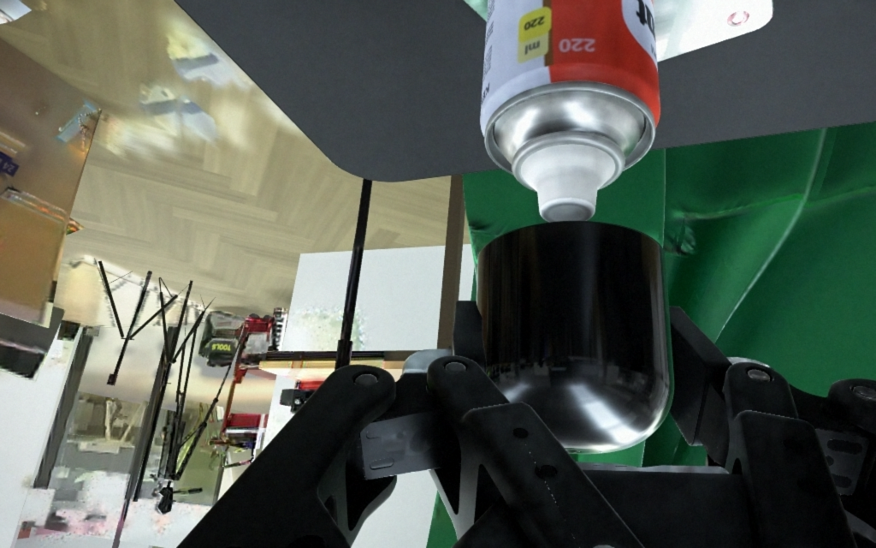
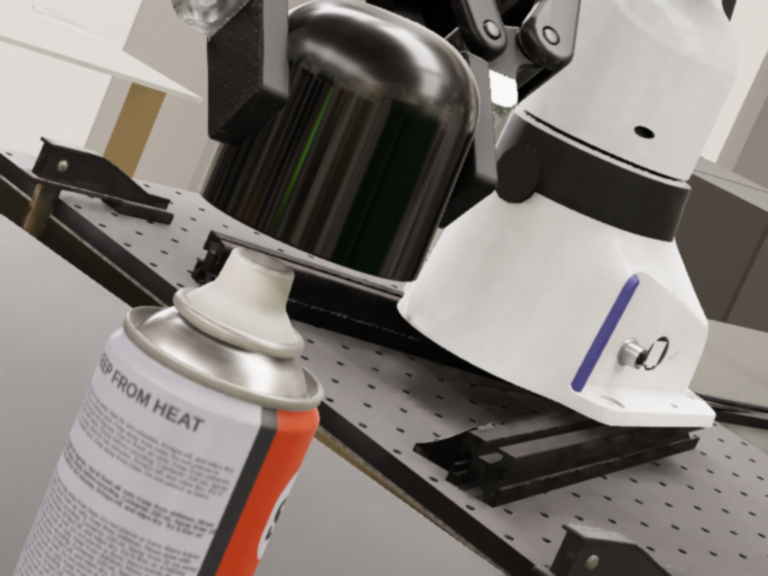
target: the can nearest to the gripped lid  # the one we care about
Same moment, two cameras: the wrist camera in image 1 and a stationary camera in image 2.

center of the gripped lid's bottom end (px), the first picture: (568, 263)
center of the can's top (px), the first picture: (566, 214)
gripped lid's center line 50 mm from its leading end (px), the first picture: (571, 438)
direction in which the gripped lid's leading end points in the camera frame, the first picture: [0.07, -0.92, 0.39]
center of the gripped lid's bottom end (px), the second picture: (307, 234)
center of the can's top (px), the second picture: (264, 260)
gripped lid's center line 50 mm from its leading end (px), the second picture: (392, 28)
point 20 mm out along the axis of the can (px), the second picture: (297, 181)
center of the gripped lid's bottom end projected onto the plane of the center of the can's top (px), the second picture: (289, 277)
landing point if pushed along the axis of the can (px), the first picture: (568, 230)

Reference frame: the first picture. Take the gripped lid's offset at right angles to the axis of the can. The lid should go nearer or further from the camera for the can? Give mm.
Nearer, 10.3 mm.

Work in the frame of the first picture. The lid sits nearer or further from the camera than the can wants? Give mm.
Further, 10.3 mm.

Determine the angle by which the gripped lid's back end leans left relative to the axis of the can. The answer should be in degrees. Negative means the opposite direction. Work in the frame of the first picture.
-1.1

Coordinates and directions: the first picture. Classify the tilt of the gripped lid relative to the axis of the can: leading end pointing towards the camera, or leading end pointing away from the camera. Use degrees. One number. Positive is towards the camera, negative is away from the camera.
-2.1

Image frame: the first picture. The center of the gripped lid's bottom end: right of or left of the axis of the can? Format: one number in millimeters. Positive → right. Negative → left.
0.3

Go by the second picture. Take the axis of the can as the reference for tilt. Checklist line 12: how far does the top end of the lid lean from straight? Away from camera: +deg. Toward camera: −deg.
2.3°

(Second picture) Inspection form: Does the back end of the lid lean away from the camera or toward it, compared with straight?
The back end leans 2.3° away from the camera.

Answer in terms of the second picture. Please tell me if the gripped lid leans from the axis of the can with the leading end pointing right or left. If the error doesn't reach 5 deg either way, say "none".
none
